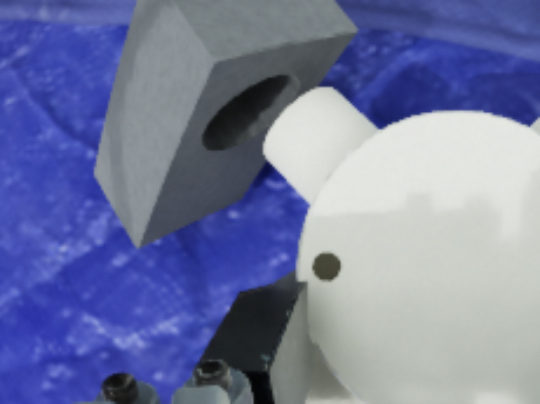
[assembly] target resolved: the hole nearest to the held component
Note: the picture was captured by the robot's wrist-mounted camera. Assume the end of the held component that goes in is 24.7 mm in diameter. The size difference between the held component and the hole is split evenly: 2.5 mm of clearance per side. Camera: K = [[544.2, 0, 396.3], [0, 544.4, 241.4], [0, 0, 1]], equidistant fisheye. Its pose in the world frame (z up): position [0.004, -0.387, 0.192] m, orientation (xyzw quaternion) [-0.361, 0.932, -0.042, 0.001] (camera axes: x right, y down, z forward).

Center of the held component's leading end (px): (299, 122)
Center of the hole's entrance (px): (251, 114)
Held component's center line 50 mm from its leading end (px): (440, 262)
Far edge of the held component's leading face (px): (309, 137)
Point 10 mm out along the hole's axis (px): (272, 143)
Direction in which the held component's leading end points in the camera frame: [-0.70, -0.70, 0.12]
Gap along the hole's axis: 0.009 m
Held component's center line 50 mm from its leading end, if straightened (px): (416, 282)
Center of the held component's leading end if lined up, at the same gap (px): (271, 141)
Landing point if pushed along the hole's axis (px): (279, 95)
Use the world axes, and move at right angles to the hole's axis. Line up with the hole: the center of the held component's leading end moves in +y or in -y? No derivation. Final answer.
+y
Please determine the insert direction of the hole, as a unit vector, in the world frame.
[0.98, -0.20, 0.00]
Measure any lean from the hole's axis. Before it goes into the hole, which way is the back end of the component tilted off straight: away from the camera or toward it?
The back end is tilted 4.5° toward the camera.
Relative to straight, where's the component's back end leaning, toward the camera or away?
It's leaning toward the camera.
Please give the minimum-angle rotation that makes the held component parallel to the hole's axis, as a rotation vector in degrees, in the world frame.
[-1, -5, -8]
